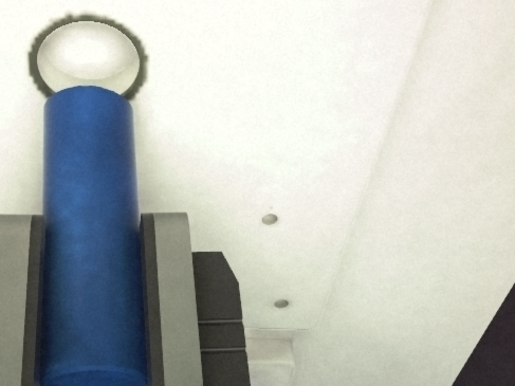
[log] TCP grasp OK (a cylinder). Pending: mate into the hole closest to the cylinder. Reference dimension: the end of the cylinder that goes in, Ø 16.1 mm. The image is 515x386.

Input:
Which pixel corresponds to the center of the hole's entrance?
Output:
(88, 66)

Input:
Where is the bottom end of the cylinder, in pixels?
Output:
(88, 109)

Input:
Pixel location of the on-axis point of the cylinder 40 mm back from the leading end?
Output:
(92, 327)

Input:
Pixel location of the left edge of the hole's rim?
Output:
(36, 61)

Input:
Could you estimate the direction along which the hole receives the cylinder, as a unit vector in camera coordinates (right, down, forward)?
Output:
[0.01, -0.70, 0.71]

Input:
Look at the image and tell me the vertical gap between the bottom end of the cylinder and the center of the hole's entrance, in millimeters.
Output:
4.7 mm

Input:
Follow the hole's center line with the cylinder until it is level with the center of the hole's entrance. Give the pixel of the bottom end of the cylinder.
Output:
(89, 93)

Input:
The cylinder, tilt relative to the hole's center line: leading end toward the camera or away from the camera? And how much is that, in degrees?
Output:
toward, 13.9 degrees

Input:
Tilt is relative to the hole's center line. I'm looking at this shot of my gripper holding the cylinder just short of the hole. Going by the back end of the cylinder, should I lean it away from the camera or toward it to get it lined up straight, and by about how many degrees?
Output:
Toward the camera, 13.9°

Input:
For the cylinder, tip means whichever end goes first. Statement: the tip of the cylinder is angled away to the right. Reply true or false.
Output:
false

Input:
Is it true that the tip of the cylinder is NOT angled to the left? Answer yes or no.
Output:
no

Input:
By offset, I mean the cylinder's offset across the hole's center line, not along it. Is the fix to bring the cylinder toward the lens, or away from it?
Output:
Toward the lens, 5.9 mm.

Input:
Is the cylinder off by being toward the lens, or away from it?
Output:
Away from the lens, 5.9 mm.
